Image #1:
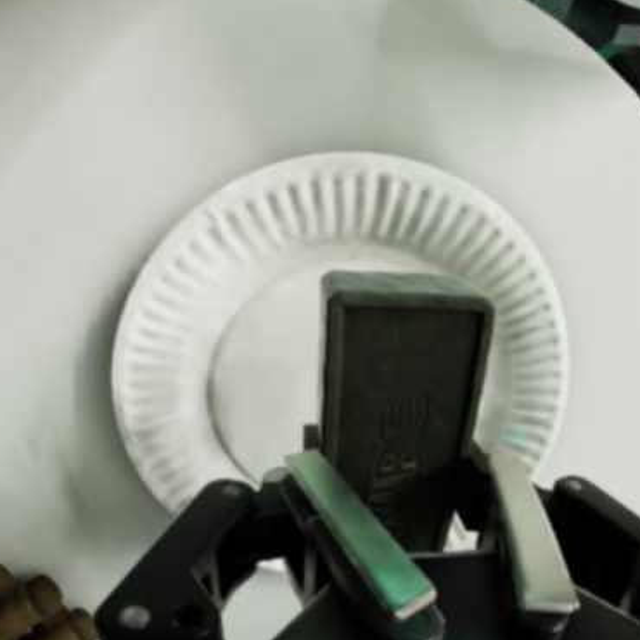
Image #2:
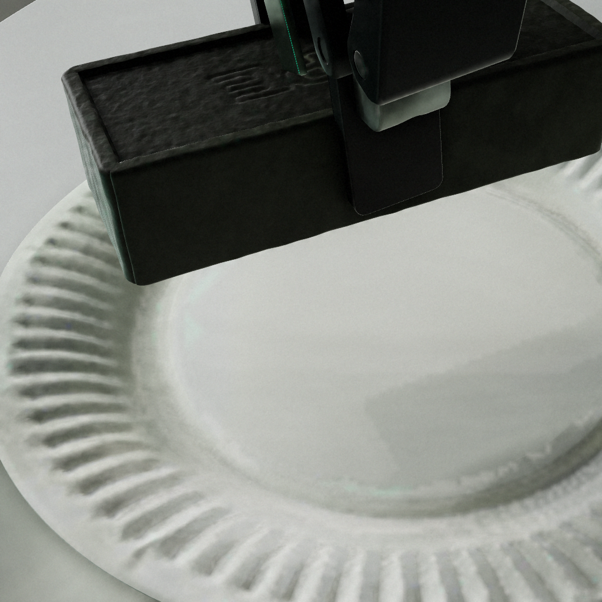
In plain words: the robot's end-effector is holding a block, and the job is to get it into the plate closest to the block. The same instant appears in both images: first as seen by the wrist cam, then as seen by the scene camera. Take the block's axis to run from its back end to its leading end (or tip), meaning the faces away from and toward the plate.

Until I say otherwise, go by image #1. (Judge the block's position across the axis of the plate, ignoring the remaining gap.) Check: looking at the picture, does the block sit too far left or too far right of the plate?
Too far right

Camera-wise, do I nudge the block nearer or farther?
farther

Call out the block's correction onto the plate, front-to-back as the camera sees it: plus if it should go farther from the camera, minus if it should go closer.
+10 mm

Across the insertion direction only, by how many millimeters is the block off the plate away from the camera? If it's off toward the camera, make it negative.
-10 mm
